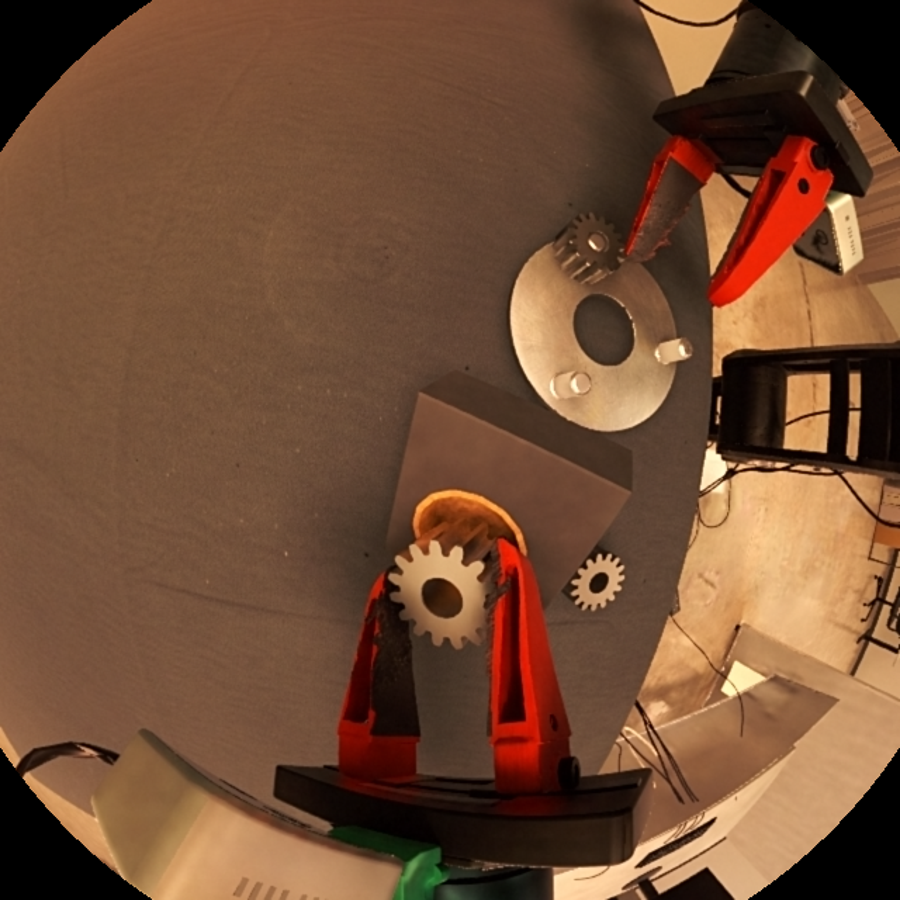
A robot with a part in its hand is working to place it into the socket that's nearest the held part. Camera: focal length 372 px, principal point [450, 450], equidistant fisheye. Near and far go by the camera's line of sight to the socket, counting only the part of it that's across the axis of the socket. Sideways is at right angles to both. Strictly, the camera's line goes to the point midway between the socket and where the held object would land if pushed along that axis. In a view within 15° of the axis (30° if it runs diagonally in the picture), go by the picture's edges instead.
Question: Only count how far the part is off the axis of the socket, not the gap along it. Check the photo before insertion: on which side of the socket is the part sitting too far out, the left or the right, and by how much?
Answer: The right, 6.1 mm

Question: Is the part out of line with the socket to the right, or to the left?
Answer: right

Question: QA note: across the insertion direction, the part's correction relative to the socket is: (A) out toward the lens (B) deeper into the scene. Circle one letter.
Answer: A

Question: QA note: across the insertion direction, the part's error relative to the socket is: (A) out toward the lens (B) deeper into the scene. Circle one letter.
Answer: B

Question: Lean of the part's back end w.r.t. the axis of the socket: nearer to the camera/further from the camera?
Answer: Nearer

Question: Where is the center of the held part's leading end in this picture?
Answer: [468, 569]

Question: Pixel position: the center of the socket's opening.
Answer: [466, 542]

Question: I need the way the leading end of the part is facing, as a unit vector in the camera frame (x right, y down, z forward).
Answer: [0.40, -0.10, 0.91]

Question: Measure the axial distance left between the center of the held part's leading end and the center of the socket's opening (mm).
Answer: 8.3 mm

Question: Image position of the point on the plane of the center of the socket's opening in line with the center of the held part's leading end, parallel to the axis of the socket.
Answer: [476, 556]
